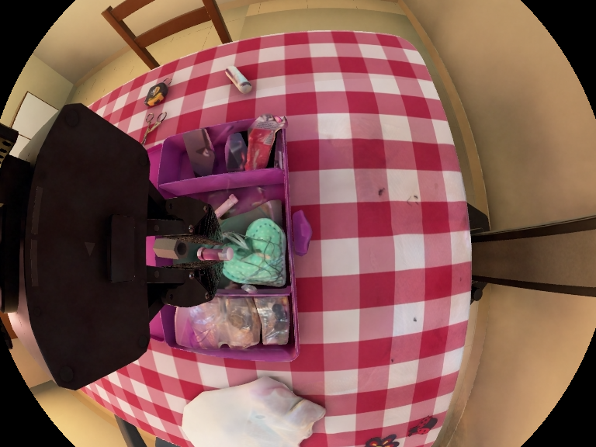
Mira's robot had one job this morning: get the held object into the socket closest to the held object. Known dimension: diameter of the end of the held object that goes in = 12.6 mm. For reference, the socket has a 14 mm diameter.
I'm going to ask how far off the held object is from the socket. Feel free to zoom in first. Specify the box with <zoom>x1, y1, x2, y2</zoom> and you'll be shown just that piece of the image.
<zoom>150, 200, 250, 300</zoom>
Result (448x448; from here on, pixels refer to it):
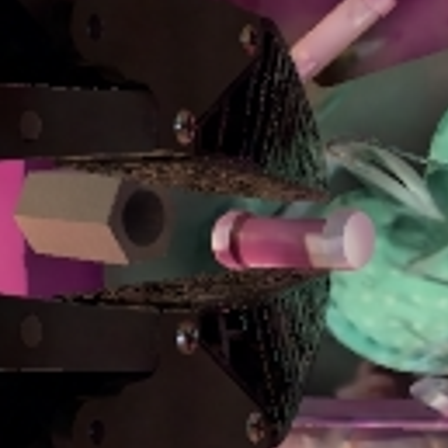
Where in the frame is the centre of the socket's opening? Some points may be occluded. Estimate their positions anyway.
(143, 217)
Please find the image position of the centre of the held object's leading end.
(230, 239)
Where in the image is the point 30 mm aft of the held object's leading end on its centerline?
(338, 246)
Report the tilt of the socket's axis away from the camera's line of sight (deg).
41 deg
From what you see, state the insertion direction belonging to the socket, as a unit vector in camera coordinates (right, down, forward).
[-0.95, 0.02, 0.31]
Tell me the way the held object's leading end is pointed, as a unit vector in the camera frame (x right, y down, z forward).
[-0.95, 0.03, 0.30]
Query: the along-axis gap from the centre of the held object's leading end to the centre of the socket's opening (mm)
31.8 mm
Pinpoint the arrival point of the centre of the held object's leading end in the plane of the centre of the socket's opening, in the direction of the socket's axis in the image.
(137, 231)
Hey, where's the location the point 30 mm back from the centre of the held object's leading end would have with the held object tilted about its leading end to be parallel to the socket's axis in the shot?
(336, 247)
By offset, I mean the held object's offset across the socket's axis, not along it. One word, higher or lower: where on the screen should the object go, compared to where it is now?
higher
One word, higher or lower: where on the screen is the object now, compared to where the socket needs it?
lower
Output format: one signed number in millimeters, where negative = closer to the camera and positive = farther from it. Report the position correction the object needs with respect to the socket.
1.9
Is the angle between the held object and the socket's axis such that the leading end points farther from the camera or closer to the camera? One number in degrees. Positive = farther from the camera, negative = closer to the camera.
-1
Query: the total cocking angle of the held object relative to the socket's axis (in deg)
1 deg
